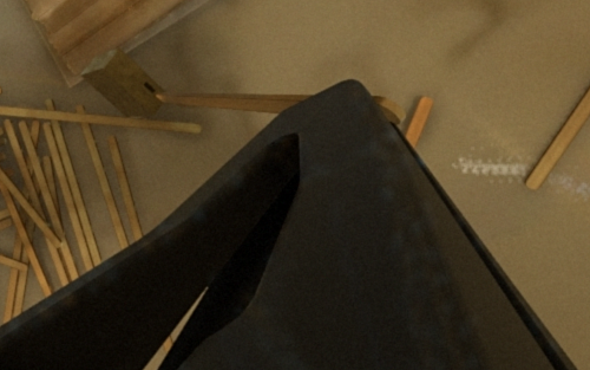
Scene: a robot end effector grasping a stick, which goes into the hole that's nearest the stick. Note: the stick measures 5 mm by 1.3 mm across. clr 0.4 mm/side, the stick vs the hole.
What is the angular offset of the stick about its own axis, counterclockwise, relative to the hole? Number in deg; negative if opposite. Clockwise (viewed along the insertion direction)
0

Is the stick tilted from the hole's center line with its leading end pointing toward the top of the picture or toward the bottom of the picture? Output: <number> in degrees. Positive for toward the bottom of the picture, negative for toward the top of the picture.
-2

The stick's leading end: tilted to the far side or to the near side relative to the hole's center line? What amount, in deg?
Far side, 13°

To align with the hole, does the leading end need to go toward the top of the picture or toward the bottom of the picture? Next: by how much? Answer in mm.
Up, 4.7 mm

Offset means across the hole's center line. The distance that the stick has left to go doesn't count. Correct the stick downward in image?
No

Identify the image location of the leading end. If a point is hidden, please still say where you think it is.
(160, 97)

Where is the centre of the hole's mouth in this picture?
(149, 87)

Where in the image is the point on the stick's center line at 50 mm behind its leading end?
(200, 99)

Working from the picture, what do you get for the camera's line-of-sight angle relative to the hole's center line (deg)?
26°

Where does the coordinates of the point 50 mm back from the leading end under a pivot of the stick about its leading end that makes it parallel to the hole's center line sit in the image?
(232, 90)

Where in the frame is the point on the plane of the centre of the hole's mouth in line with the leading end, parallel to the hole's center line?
(149, 98)
